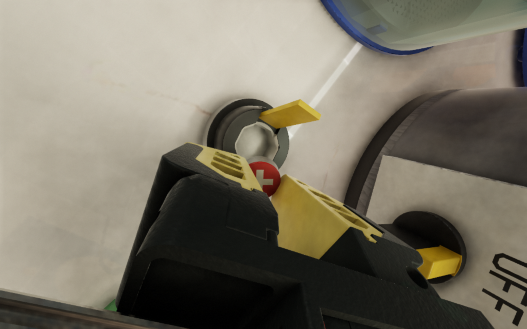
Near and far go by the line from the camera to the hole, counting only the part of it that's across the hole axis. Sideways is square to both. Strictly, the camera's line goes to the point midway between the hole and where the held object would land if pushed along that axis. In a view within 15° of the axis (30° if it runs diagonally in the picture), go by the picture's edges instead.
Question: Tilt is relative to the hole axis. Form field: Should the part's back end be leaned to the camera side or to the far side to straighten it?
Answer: The back end should be leaned 12° to the far side.

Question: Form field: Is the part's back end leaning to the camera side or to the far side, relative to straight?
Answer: The back end leans 12° to the camera side.

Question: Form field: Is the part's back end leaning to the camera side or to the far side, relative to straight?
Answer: The back end leans 12° to the camera side.

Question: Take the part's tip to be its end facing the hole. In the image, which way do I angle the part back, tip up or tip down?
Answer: Tip down

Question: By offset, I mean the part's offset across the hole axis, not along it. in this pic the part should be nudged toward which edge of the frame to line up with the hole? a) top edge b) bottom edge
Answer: a
